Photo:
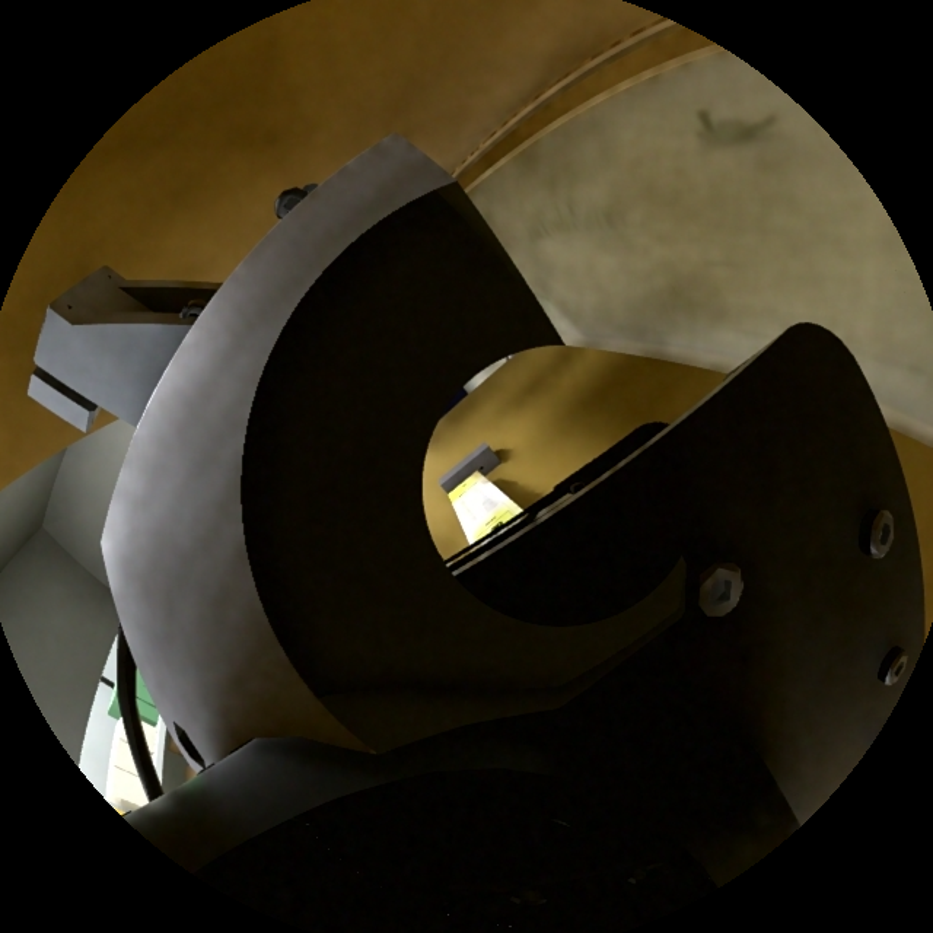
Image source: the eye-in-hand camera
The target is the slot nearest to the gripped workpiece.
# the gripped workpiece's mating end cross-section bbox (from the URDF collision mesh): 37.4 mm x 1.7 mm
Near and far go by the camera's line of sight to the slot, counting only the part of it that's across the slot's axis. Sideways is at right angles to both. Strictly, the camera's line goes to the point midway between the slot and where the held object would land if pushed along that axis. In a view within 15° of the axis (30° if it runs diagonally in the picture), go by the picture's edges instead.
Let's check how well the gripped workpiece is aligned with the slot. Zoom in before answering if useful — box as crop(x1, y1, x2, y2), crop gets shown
crop(400, 430, 550, 580)
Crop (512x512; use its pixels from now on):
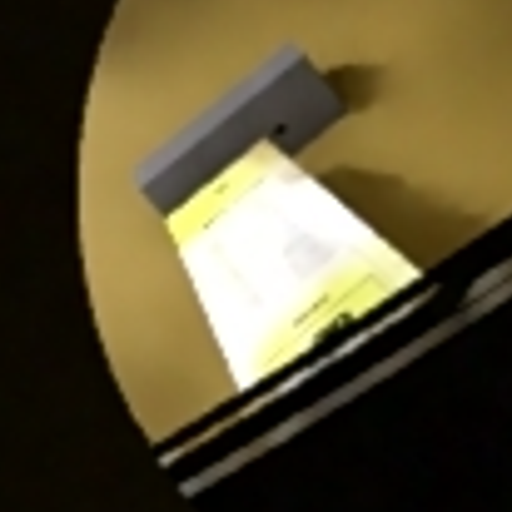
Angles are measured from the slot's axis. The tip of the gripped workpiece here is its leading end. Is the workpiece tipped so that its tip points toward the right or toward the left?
Its tip points toward the left.
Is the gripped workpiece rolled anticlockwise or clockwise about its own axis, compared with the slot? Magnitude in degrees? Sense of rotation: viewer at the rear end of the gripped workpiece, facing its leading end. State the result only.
0 degrees
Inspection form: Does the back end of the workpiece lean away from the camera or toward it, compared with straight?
The back end leans 5° toward the camera.
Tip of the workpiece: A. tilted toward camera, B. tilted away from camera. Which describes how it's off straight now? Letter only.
B
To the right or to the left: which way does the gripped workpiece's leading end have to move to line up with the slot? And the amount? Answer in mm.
7.1 mm right
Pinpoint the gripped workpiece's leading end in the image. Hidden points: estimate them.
[216, 181]
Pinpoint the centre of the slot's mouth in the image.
[235, 165]
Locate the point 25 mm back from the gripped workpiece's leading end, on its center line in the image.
[229, 198]
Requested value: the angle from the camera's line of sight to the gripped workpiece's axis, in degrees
13
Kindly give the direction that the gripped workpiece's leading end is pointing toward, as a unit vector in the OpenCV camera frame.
[-0.14, -0.14, 0.98]
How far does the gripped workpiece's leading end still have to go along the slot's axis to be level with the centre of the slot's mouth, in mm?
Hard to tell from this far: roughly 0 to 25 mm. A closer look would help.
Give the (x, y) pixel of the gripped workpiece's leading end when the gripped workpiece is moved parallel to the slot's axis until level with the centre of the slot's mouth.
[211, 169]
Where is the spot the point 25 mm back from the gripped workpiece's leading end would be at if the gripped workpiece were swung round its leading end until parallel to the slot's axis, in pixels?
[228, 206]
